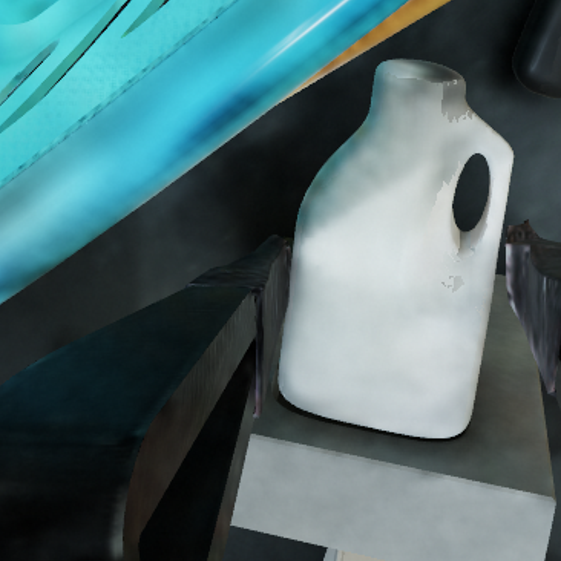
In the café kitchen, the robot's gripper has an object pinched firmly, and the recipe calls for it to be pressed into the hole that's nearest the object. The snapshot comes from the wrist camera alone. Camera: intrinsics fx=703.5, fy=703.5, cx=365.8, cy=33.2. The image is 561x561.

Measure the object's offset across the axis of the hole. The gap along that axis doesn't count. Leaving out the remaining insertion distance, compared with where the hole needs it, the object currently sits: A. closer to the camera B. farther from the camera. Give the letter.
A
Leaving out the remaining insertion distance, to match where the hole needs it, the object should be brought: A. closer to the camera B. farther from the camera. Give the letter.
B
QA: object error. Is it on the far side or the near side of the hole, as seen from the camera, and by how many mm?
Near side, 3.6 mm
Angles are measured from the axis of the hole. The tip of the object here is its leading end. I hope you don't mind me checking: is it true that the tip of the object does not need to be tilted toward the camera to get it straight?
Yes
